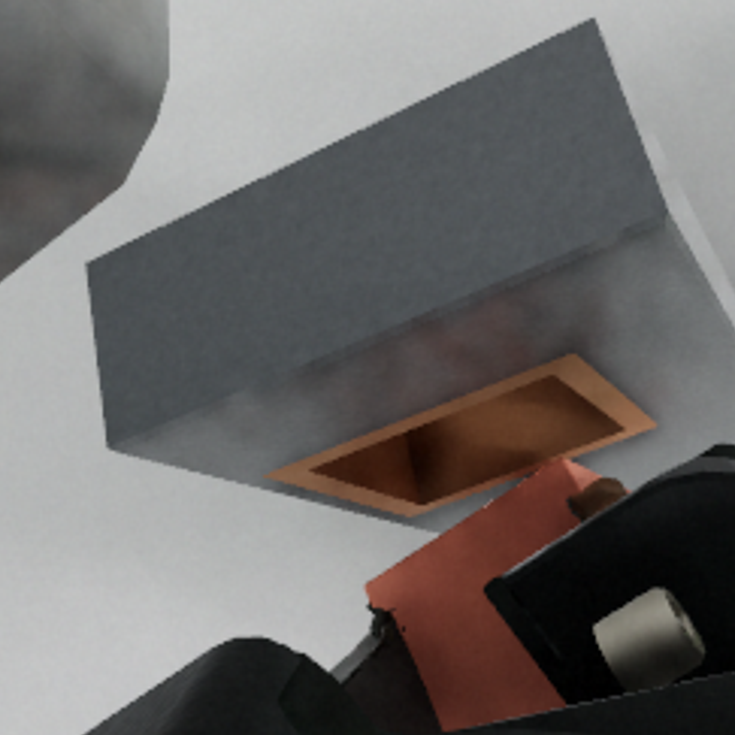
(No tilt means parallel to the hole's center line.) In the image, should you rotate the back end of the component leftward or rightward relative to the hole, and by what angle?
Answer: Leftward, 12°
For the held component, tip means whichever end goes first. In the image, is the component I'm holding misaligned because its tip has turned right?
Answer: No
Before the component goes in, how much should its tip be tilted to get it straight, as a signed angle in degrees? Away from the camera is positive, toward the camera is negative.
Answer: -5°
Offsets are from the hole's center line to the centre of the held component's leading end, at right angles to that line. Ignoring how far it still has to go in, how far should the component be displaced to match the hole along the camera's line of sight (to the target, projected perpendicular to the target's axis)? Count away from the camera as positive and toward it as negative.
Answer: -14.3 mm
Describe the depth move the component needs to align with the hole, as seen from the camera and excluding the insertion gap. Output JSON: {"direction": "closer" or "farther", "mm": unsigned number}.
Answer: {"direction": "closer", "mm": 14.3}
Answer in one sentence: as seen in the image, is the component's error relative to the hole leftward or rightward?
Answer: Its error is rightward.
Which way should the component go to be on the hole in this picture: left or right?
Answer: left
